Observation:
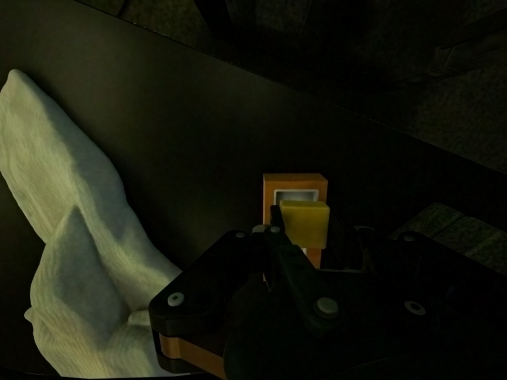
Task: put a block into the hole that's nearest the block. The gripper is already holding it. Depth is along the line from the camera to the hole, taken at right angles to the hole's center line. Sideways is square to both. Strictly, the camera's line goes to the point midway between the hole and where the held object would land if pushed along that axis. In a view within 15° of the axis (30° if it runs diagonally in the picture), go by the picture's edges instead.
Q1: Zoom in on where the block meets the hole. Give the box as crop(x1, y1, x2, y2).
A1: crop(230, 170, 330, 270)
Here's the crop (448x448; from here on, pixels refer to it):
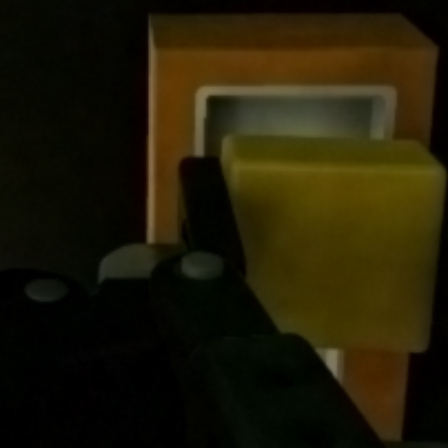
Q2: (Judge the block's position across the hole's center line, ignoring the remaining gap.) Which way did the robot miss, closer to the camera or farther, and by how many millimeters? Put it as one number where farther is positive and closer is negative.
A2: -1.8 mm
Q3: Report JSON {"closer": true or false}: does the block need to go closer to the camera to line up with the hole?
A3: {"closer": false}
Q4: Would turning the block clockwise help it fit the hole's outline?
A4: No.
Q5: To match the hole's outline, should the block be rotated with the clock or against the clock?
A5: against
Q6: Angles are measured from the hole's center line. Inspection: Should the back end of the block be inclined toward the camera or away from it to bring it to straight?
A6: The back end should be inclined 4° away from the camera.
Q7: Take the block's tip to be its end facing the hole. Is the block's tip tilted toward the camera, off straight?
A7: No.
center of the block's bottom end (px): (314, 222)
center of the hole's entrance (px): (291, 173)
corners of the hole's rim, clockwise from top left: (205, 94), (386, 94), (374, 249), (201, 249)
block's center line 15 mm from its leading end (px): (331, 257)
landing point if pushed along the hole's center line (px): (289, 165)
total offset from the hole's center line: 1.8 mm
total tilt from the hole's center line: 4°
